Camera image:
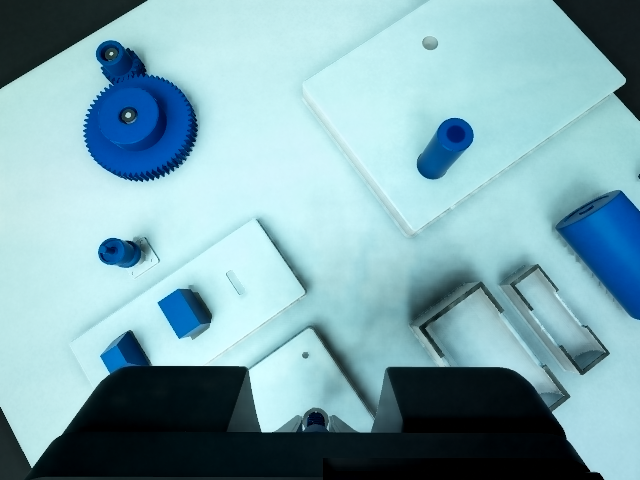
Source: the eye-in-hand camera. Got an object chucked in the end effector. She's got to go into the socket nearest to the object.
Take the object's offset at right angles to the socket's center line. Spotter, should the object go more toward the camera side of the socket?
No

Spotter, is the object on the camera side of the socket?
Yes
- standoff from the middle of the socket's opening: 12 mm
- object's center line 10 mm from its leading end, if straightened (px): x=315, y=428
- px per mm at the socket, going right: 2.0
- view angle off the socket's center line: 17°
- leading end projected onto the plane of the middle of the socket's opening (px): x=316, y=413

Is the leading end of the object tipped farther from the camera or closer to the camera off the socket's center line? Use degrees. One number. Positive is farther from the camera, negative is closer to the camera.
-3
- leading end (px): x=315, y=421
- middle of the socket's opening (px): x=315, y=421
